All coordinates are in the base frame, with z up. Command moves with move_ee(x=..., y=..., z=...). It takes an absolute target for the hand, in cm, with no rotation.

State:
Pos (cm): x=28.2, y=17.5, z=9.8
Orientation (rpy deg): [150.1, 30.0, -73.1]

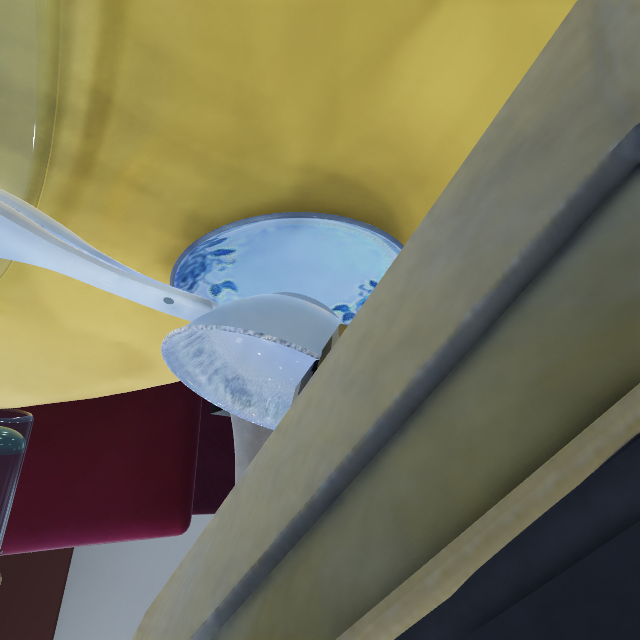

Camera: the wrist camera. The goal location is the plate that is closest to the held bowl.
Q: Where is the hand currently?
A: x=28.2, y=17.5, z=9.8

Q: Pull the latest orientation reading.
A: [150.1, 30.0, -73.1]
